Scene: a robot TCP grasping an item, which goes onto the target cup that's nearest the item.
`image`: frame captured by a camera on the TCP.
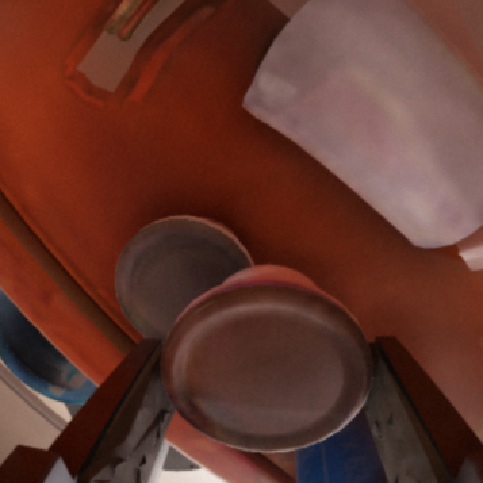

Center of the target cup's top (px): (182, 294)
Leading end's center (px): (268, 319)
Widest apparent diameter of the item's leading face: 119 px
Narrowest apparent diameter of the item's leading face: 104 px
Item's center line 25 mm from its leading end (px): (266, 386)
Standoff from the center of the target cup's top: 7 mm
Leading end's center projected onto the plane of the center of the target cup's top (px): (269, 305)
